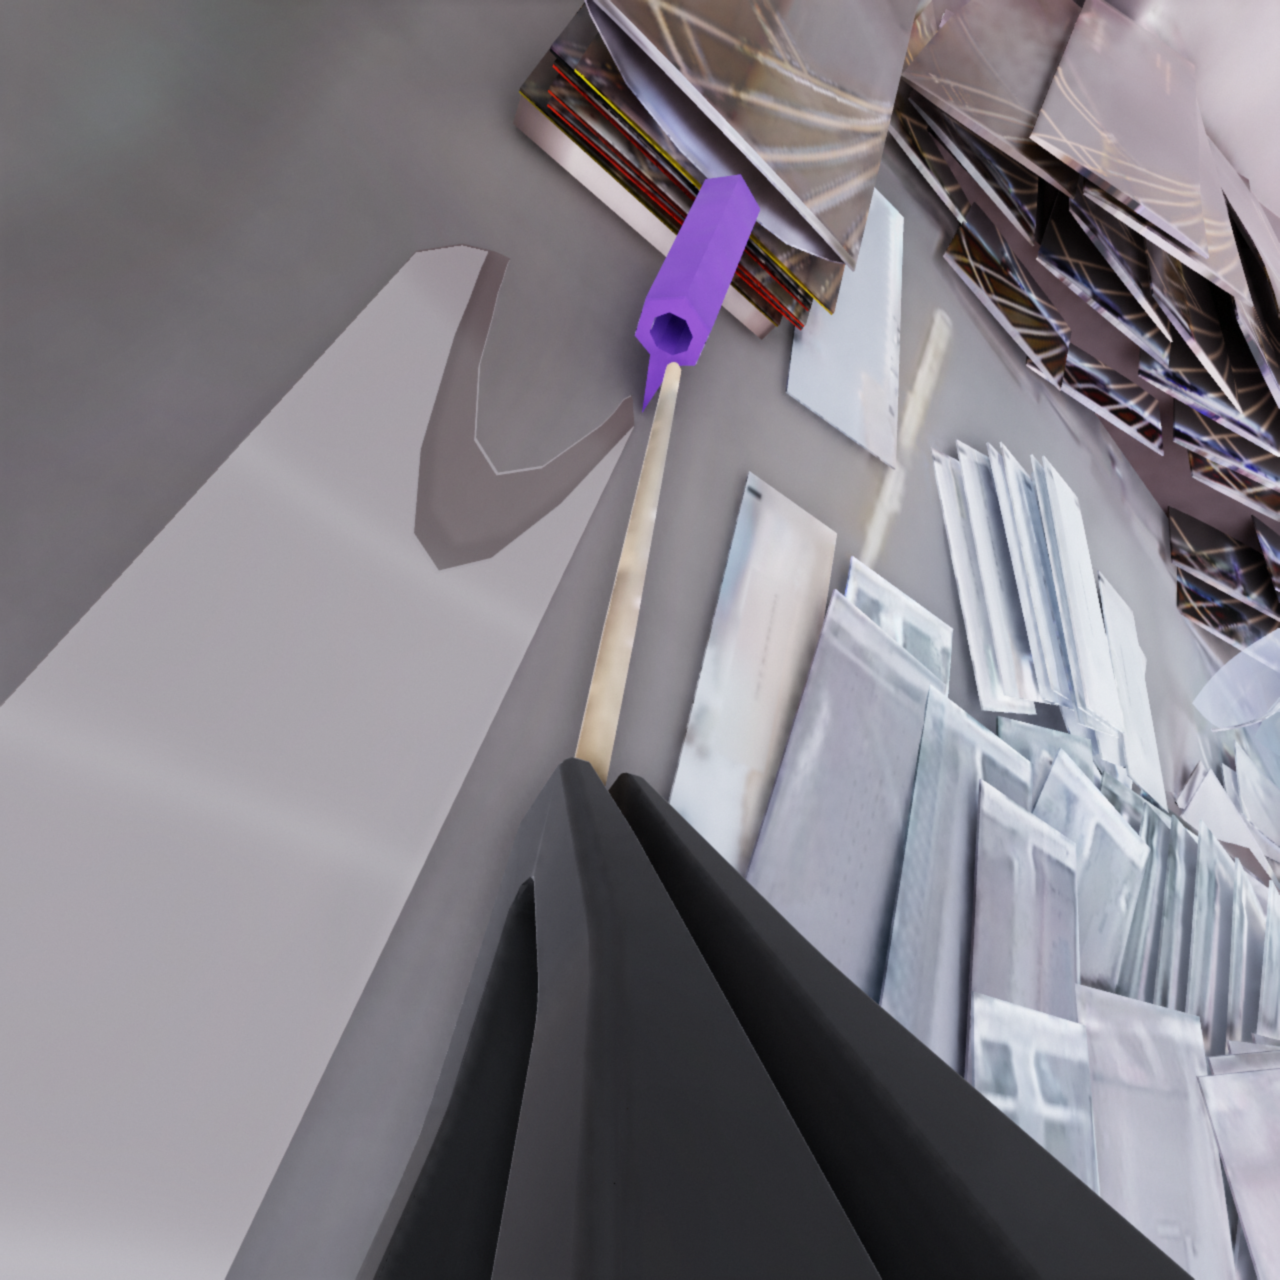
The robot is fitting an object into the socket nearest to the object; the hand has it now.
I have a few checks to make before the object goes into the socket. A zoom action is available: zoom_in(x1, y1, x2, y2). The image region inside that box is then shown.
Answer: zoom_in(540, 270, 750, 480)
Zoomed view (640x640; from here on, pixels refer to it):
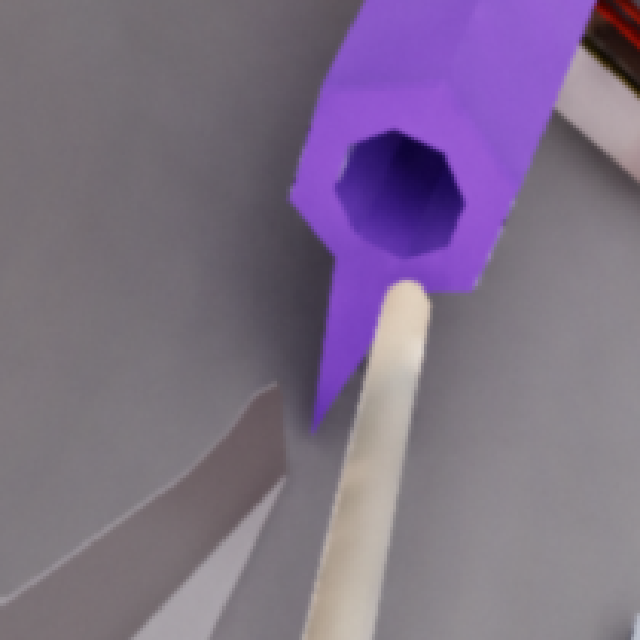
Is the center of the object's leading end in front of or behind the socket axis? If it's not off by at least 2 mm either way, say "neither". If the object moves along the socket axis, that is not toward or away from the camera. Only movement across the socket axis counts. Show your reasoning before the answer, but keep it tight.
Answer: Leading end at (408, 293), socket at (399, 196)
Gap along the axis ≈ 2.7 mm
Pushed straight in, it lands at (420, 267)
Its miss has a component of 52.2 px away from the viewer
Scale that way ≈ 13.29 px/mm
Offset = 52.2 / 13.29 = 3.9 mm
Answer: Behind
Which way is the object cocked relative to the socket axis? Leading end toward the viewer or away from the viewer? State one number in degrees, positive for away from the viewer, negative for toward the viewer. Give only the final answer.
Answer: 3
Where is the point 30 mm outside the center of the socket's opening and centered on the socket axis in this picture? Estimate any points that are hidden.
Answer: (249, 529)
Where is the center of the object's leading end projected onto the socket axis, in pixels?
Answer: (387, 223)
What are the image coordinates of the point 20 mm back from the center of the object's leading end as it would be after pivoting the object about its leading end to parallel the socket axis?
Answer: (316, 508)
